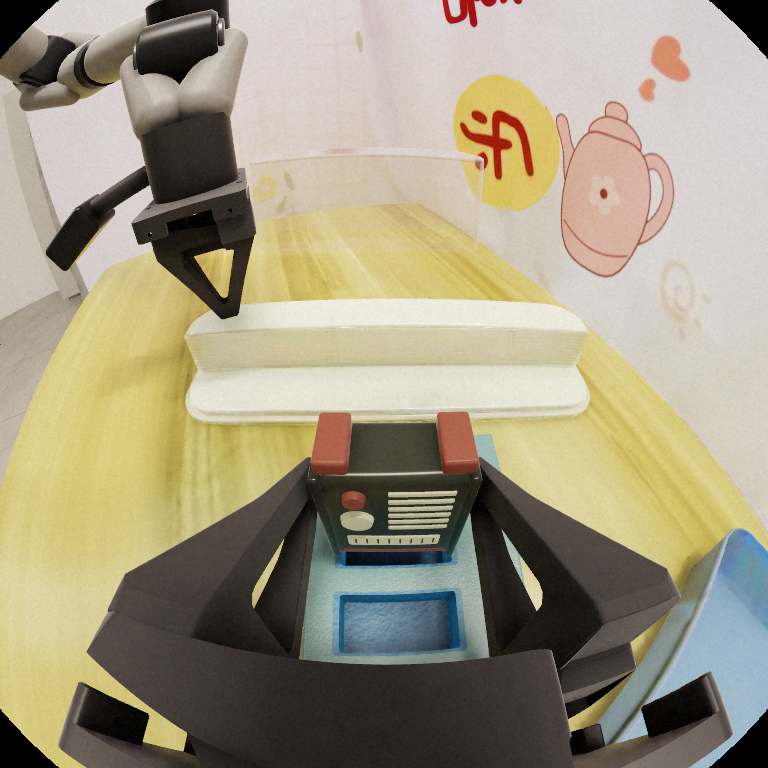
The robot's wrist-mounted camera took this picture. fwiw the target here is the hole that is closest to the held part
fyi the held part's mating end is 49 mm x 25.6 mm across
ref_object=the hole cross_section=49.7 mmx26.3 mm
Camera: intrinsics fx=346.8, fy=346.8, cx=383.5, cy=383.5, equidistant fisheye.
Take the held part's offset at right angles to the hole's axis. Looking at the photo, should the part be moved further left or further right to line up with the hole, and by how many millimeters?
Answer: Further right, 1.5 mm
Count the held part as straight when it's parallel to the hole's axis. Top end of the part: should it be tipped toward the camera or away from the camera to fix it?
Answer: toward
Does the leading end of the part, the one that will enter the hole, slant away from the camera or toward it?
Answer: toward
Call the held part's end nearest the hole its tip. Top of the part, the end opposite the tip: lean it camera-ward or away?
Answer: Camera-ward
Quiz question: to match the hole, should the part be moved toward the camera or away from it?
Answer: Away from it
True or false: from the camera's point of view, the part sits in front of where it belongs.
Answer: True
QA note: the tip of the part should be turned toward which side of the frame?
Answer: Left
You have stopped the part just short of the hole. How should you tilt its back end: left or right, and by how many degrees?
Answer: Right, 2°
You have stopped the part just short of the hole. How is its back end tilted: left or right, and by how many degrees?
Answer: Left, 2°
